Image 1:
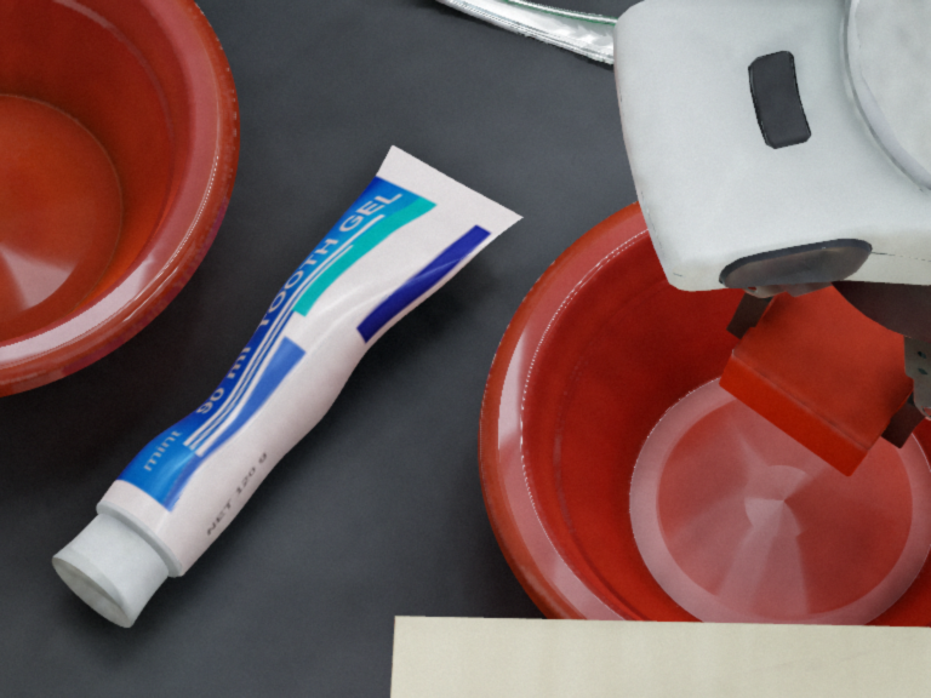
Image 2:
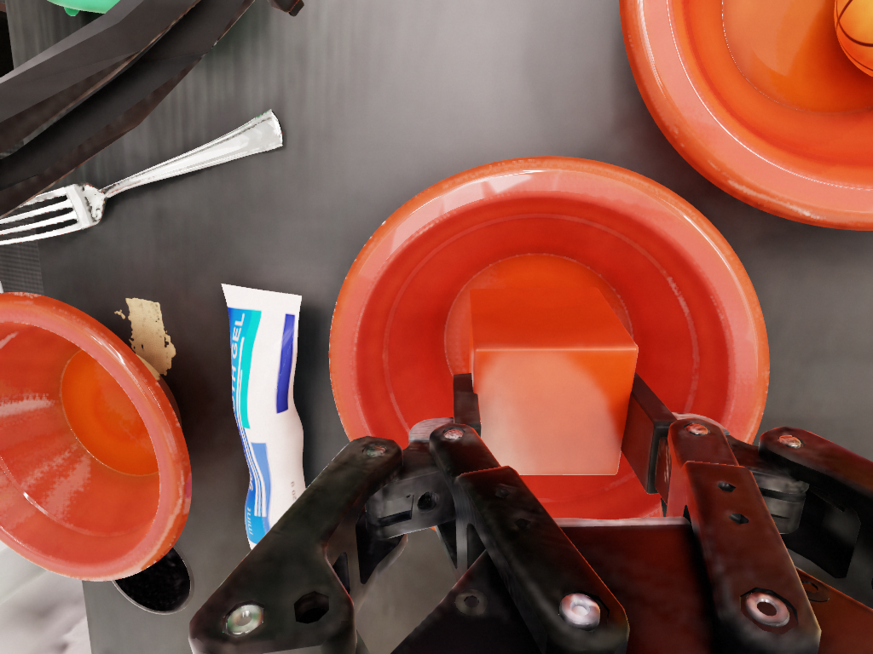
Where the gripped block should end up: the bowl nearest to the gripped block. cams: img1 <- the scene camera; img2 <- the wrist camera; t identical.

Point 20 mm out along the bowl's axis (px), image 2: (523, 403)
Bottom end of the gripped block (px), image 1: (829, 367)
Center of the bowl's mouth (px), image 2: (527, 383)
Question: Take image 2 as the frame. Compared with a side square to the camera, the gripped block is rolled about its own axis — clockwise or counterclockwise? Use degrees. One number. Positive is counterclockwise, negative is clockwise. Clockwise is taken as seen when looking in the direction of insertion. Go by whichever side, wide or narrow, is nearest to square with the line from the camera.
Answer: -17
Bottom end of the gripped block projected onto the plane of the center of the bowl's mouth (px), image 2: (531, 337)
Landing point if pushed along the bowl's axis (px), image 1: (827, 381)
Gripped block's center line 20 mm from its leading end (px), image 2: (537, 371)
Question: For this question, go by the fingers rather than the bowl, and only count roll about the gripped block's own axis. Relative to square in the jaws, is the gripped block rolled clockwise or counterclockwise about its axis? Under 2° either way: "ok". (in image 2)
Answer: ok
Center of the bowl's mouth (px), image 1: (788, 430)
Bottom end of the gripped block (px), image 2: (529, 344)
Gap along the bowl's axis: 8.8 mm
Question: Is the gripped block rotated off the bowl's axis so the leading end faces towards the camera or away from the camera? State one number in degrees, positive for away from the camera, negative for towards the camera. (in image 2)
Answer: -9
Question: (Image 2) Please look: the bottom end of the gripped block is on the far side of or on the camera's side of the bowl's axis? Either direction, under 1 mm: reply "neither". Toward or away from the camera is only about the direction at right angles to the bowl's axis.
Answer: Camera's side
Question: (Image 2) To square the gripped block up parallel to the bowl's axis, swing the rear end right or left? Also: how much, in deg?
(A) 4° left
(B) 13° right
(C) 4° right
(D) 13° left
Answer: D
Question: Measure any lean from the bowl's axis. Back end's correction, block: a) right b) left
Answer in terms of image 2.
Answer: b
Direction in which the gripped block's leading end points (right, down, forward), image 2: [0.03, -0.44, 0.90]
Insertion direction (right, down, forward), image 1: [0.04, 0.46, 0.89]
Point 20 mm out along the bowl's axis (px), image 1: (791, 399)
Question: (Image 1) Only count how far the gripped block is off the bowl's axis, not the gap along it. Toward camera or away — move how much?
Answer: 17.0 mm toward the camera.
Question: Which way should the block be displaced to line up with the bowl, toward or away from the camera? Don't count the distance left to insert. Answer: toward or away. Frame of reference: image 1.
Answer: toward
